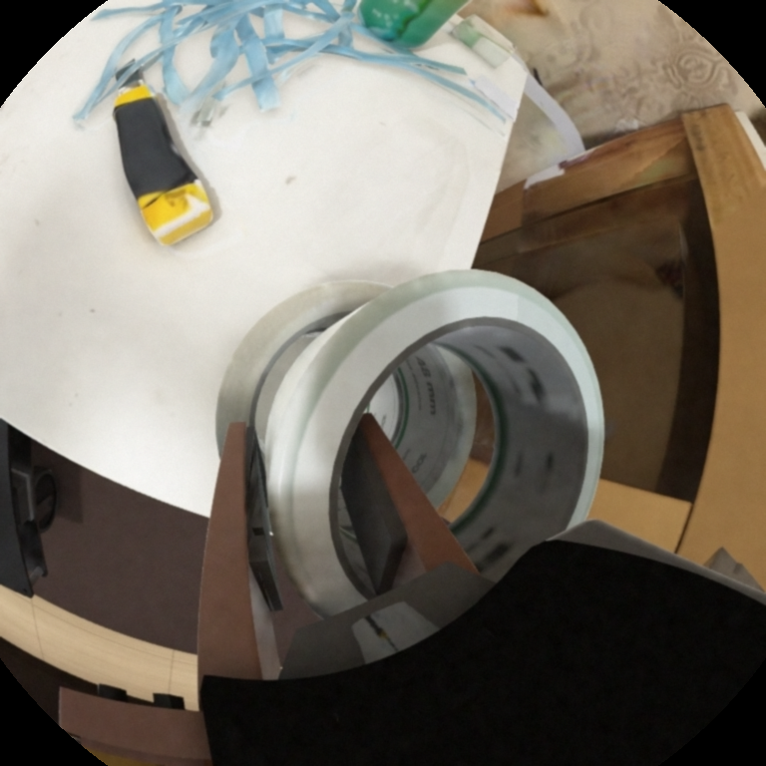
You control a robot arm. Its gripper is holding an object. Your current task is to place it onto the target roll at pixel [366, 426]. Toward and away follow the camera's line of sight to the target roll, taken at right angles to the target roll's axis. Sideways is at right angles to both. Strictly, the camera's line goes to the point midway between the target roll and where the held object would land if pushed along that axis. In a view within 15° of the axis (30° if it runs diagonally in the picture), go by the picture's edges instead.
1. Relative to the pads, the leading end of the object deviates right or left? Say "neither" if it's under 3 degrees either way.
neither

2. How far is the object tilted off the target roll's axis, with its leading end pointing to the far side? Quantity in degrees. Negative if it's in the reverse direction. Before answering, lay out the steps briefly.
If it were straight, the object would be seen about 34° from end-on
It's seen about 29° from end-on
Its tail end leans 34 - 29 = 5° to the near side, so its leading end points to the far side
=> 5

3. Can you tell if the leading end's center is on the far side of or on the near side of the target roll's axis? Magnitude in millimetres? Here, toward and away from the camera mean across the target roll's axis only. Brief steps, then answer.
Leading end at (413, 448), target roll at (366, 426)
Gap along the axis ≈ 8.8 mm
Pushed straight on, it lands at (401, 443)
Its miss has a component of 38.6 px to the far side
Scale that way ≈ 2.33 px/mm
Offset = 38.6 / 2.33 = 16.6 mm
=> 16.6 mm to the far side

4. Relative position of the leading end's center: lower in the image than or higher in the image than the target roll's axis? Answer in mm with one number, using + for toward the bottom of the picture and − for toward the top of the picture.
0.1
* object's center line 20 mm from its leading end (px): (441, 462)
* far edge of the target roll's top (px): (464, 472)
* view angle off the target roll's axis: 25 degrees
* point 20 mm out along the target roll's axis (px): (391, 438)
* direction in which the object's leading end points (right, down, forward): [-0.36, -0.03, 0.93]
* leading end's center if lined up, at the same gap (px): (376, 431)
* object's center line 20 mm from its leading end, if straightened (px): (445, 463)
